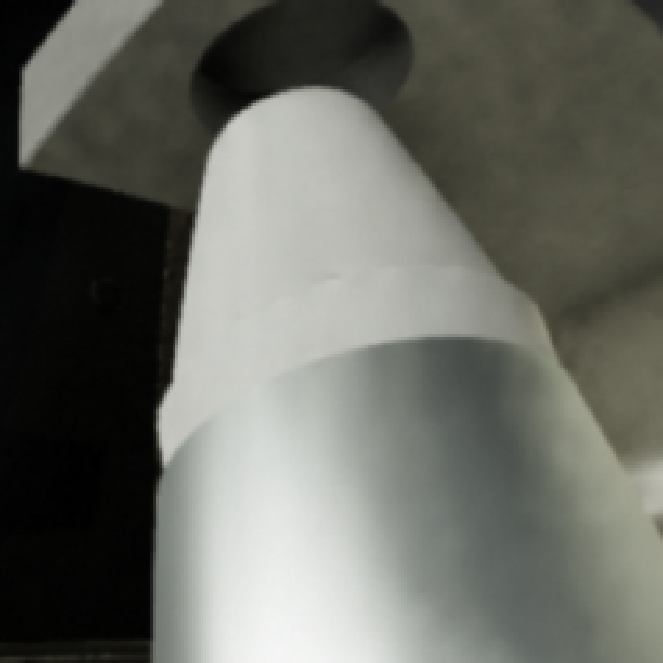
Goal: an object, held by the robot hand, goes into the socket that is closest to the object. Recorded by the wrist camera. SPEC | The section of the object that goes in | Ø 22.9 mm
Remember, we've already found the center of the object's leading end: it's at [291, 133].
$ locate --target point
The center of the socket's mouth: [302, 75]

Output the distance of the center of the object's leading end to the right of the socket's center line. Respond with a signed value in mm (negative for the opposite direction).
-2.4

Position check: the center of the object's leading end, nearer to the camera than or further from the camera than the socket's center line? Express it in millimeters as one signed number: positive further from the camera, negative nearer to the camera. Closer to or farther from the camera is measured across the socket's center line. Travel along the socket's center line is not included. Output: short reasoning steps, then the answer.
Leading end at [291, 133], socket at [302, 75]
Gap along the axis ≈ 6.6 mm
Pushed straight in, it lands at [284, 100]
Its miss has a component of 19.5 px further from the camera
Scale that way ≈ 6.12 px/mm
Offset = 19.5 / 6.12 = 3.2 mm
Answer: 3.2

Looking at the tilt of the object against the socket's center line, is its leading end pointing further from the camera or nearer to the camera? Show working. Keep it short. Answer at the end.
Leading end at [291, 133]
50 mm back along its center line: [380, 507]
If it were straight, that would be at [378, 495]
The difference has a component of 13.1 px further from the camera
At about 4.8 px/mm, that's 13.1 / 4.8 = 2.7 mm
Its tail end leans asin(2.7 / 50) = 3° that way, so its leading end points nearer to the camera
Answer: Nearer
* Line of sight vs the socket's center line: 38°
